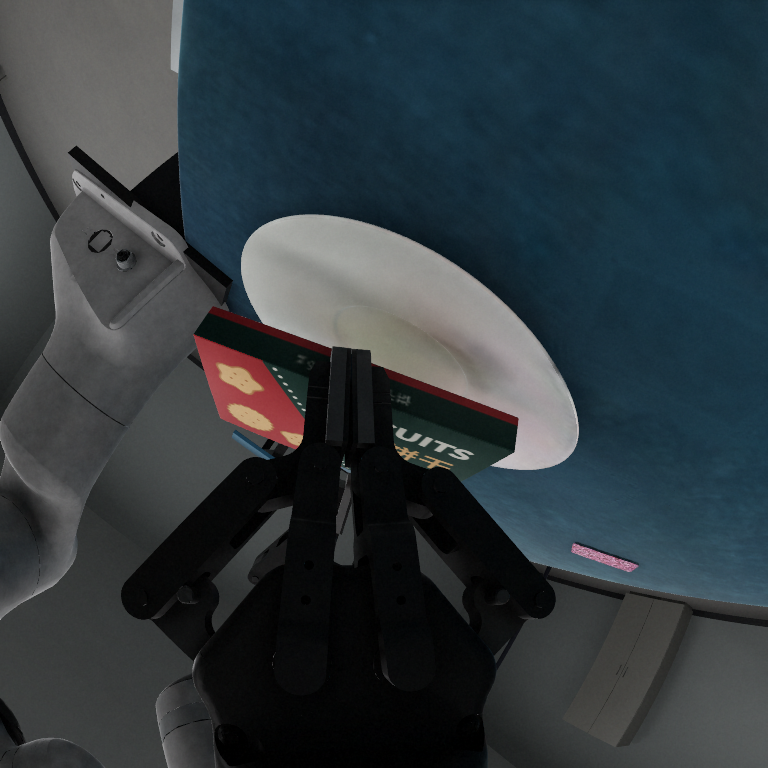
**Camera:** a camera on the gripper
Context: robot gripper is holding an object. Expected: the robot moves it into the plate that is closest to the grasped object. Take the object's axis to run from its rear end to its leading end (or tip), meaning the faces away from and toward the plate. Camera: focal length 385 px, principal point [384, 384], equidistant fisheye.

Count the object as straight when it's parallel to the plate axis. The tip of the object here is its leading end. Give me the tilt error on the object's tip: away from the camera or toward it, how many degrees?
Away from the camera, 11°
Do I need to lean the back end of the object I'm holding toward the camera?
No.
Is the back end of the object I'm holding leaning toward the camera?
Yes.
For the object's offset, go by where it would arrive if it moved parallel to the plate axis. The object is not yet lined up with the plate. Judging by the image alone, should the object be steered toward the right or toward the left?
Toward the right
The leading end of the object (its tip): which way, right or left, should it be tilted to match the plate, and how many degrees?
Right, 11°
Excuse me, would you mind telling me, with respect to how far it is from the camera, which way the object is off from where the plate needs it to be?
Too near the camera
